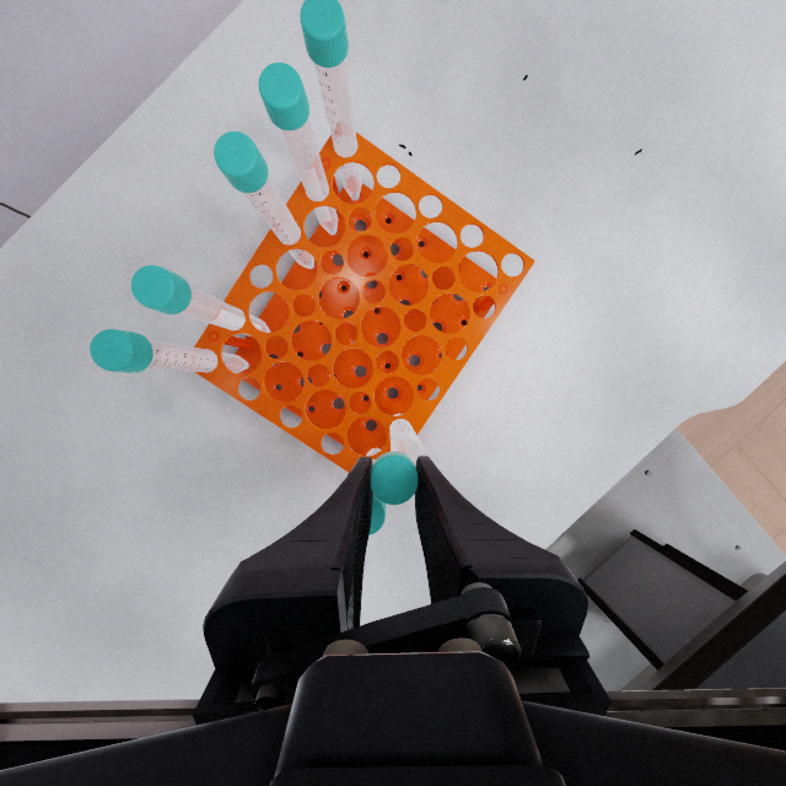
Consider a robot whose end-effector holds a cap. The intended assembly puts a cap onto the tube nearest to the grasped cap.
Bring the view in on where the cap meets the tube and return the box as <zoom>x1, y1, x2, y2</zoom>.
<zoom>350, 410, 480, 540</zoom>
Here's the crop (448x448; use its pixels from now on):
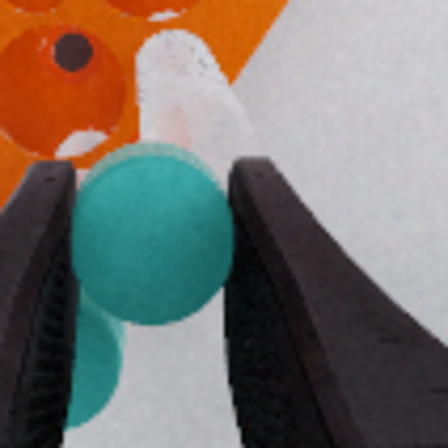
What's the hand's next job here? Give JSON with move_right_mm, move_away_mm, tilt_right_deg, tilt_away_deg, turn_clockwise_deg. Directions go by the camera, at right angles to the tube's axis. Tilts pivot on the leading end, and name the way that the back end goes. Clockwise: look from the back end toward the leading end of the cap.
{"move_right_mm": 8.1, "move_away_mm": -5.3, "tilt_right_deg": -1, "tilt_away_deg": 9, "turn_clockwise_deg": 0}
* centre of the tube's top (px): (199, 150)
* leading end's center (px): (150, 222)
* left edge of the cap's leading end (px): (71, 235)
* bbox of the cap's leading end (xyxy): [70, 141, 230, 305]
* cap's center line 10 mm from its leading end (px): (151, 240)
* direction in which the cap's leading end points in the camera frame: [-0.01, 0.11, 0.99]
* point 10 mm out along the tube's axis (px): (204, 172)
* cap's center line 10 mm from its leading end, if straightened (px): (152, 253)
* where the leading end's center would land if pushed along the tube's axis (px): (149, 195)
